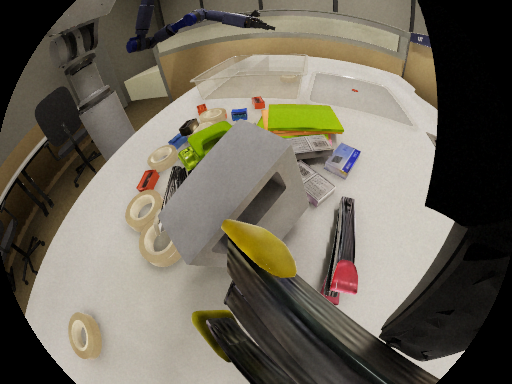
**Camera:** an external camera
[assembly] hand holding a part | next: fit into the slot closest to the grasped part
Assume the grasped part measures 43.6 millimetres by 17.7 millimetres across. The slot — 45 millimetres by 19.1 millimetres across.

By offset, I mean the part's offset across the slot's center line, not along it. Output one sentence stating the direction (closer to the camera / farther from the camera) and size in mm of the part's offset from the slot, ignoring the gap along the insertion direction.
The part is 10.3 mm closer to the camera.

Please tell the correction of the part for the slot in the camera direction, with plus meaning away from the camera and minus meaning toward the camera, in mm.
+10.3 mm

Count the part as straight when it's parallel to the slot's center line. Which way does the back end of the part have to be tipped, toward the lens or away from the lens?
Away from the lens

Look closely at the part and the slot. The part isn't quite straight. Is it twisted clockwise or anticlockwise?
anticlockwise

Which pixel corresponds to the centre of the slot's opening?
(251, 217)

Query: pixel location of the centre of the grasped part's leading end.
(225, 277)

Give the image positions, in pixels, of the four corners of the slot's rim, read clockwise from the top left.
(277, 169), (286, 187), (229, 255), (208, 251)

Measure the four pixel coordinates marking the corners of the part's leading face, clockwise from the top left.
(223, 215), (265, 227), (226, 317), (187, 318)

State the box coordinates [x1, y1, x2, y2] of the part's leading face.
[187, 215, 265, 318]

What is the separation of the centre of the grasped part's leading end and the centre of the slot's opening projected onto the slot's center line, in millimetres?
15.6

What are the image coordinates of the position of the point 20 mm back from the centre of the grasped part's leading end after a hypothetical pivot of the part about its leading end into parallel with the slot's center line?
(264, 318)

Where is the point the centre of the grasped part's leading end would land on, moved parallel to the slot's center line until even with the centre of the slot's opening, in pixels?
(201, 248)
